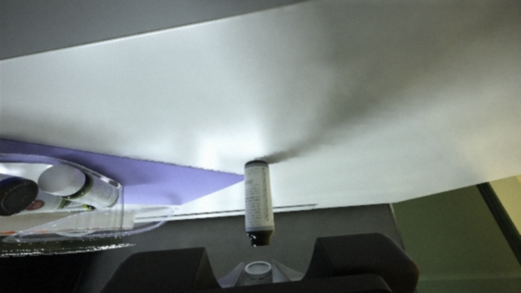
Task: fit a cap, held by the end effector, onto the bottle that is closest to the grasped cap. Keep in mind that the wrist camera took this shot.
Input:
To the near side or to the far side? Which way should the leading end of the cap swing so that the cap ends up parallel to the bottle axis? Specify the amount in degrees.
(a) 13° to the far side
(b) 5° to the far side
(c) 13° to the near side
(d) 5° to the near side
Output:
a
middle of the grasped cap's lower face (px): (258, 267)
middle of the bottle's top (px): (260, 244)
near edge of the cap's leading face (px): (258, 274)
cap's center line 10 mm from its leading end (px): (259, 281)
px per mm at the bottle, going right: 1.2
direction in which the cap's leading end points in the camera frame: [-0.06, -0.98, 0.19]
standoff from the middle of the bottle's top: 14.6 mm
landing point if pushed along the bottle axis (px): (257, 245)
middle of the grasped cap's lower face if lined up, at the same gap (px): (262, 266)
